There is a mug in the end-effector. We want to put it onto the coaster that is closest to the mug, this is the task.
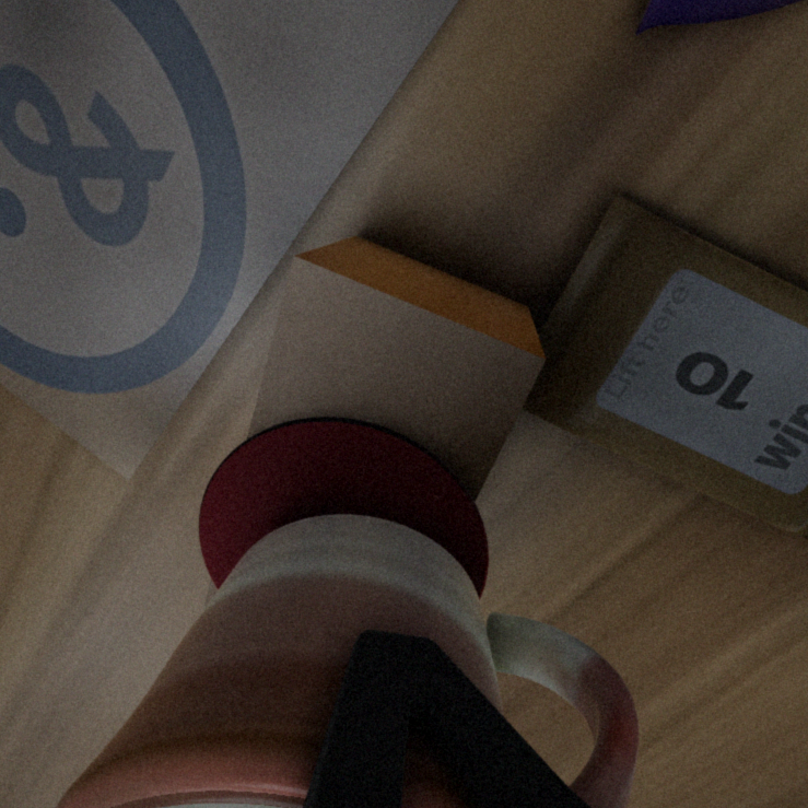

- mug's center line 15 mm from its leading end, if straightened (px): (343,655)
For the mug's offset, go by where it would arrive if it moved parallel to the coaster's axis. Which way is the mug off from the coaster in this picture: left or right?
right
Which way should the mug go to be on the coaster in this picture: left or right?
left
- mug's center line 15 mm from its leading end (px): (346,656)
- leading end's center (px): (354,619)
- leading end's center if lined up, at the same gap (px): (329,584)
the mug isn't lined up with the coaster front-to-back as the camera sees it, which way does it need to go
forward, toward the camera
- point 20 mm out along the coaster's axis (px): (323,599)
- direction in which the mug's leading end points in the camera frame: [0.08, -0.47, 0.88]
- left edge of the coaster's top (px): (197,511)
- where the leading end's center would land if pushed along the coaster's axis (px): (362,590)
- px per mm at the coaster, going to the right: 3.2
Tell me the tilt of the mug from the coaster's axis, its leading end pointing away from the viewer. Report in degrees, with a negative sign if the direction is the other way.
0
